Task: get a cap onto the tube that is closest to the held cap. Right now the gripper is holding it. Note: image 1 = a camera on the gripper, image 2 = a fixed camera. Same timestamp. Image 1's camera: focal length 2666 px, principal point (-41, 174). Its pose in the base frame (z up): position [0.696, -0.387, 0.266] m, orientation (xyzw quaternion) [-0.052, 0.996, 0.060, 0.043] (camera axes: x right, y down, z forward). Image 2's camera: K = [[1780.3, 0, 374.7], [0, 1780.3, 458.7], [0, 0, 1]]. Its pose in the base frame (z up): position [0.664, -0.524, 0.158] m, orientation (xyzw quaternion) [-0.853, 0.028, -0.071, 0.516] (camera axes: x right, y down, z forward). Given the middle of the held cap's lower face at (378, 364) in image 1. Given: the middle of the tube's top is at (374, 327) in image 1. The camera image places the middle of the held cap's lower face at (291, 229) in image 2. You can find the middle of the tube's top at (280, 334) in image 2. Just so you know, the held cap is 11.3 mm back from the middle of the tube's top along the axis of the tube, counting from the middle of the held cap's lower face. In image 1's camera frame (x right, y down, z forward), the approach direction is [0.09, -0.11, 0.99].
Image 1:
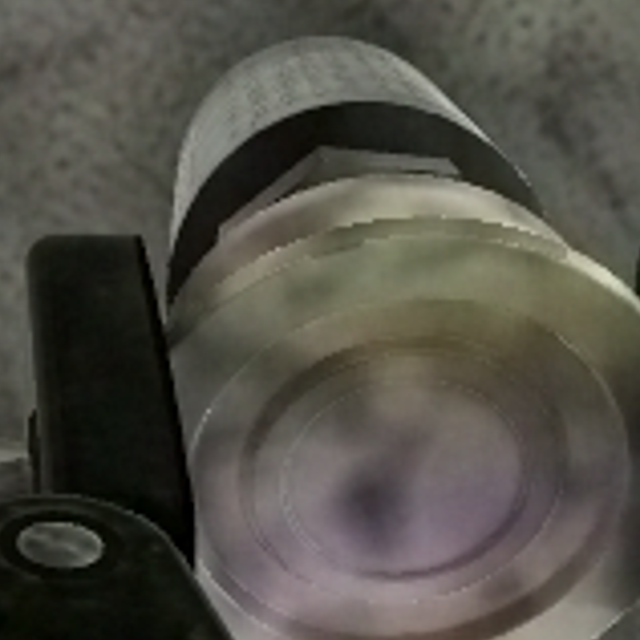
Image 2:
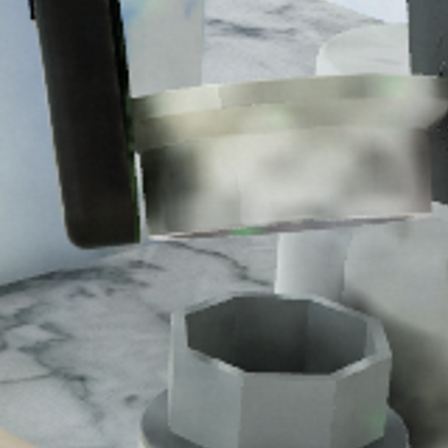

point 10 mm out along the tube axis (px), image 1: (384, 353)
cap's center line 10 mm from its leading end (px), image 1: (399, 457)
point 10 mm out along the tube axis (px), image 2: (286, 242)
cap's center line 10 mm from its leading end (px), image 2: (282, 128)
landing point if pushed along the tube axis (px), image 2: (283, 332)
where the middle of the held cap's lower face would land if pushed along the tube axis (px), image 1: (368, 333)
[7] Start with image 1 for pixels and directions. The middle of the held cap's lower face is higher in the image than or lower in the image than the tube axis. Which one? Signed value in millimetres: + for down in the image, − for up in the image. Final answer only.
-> 0.5
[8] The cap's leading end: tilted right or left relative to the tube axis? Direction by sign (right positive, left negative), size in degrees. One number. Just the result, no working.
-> -4
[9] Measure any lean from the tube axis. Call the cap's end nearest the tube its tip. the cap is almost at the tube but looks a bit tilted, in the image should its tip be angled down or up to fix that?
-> its tip should be angled down.
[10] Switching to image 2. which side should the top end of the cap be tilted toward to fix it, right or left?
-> right
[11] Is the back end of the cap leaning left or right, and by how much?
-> Left, 9°
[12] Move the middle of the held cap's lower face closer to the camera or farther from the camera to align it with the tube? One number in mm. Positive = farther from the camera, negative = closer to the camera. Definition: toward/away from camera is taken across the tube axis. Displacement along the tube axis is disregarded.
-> -0.5
